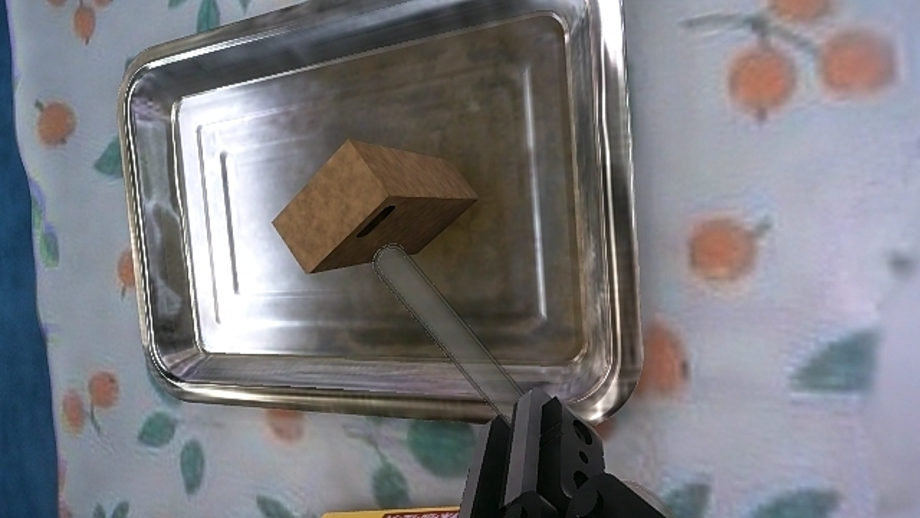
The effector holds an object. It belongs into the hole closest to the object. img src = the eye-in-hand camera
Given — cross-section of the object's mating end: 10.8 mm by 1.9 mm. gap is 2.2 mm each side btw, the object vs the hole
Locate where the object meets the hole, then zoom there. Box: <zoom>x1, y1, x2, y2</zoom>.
<zoom>310, 170, 490, 350</zoom>
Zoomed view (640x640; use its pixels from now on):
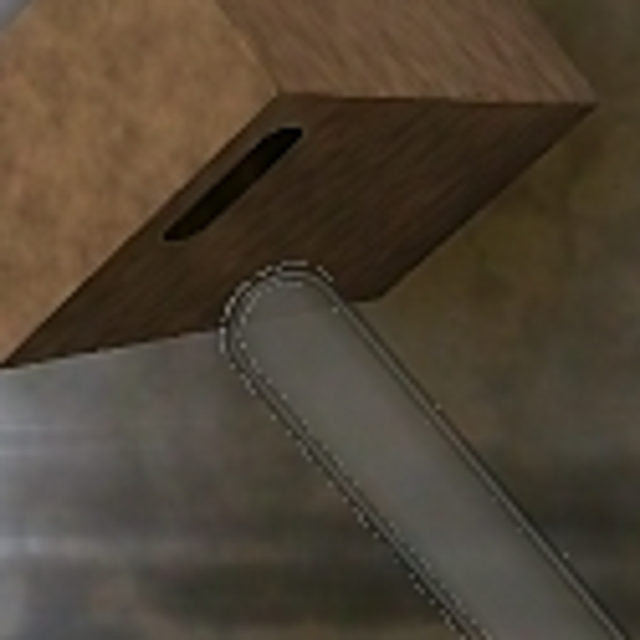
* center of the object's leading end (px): (248, 282)
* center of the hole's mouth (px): (233, 185)
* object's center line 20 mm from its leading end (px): (403, 465)
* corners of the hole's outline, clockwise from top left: (154, 242), (273, 128), (312, 128), (196, 238)
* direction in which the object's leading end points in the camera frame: [-0.65, -0.75, 0.13]
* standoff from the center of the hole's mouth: 0.82 cm
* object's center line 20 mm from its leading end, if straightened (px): (386, 477)
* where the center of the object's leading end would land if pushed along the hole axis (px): (194, 205)
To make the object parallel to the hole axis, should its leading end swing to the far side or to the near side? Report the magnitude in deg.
1 degree to the far side
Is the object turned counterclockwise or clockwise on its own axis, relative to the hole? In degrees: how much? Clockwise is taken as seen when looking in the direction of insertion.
25 degrees clockwise
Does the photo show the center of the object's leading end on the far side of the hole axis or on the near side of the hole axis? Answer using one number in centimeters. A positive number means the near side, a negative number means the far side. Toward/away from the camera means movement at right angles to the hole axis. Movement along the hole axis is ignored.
0.15
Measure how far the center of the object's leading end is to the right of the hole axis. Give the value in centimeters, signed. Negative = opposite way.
-0.36
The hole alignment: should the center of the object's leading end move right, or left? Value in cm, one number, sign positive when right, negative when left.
0.36
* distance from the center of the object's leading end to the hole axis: 0.39 cm
